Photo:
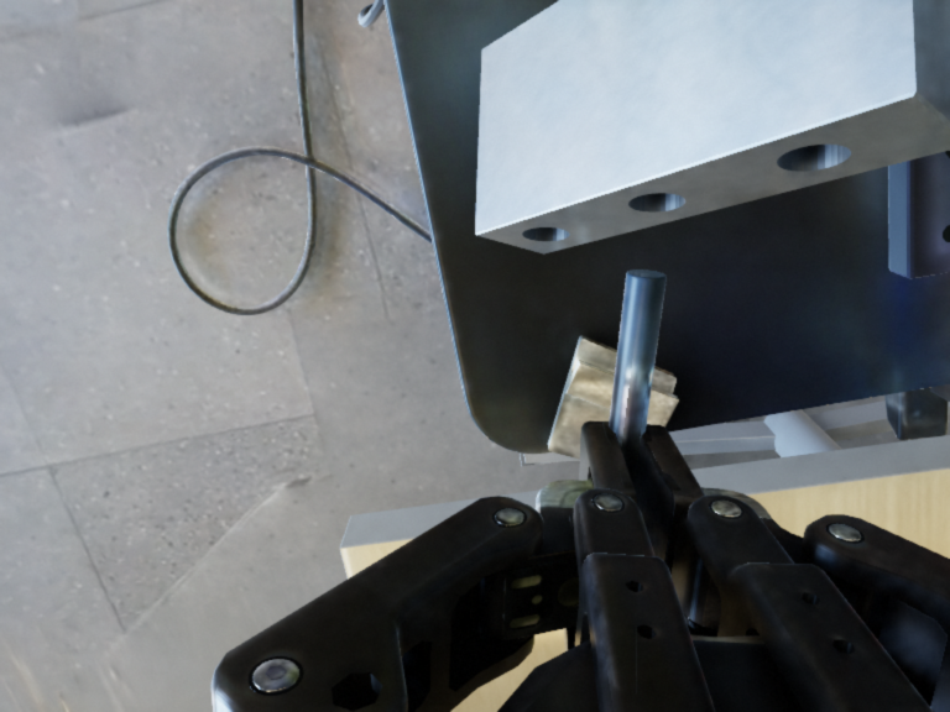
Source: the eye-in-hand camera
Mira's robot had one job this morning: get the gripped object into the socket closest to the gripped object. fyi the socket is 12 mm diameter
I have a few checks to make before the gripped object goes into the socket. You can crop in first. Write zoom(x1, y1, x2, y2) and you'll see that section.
zoom(490, 140, 810, 460)
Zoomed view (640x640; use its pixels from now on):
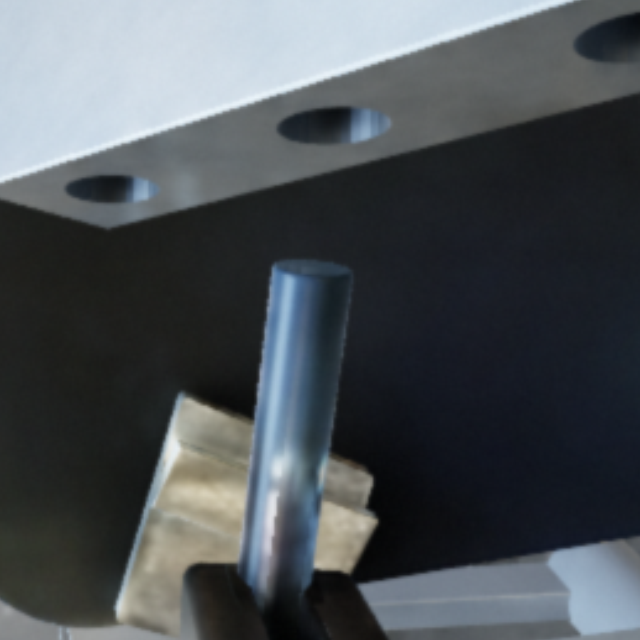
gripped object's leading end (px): (313, 267)
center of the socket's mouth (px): (333, 126)
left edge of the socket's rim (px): (276, 129)
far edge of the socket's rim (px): (332, 144)
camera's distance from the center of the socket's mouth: 16.0 cm
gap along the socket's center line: 16 mm
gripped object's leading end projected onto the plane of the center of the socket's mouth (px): (314, 121)

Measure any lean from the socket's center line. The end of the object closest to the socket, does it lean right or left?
It leans right.

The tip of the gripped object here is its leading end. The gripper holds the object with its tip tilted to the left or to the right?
The tip is tilted to the right.

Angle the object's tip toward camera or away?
away
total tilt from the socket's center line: 27°
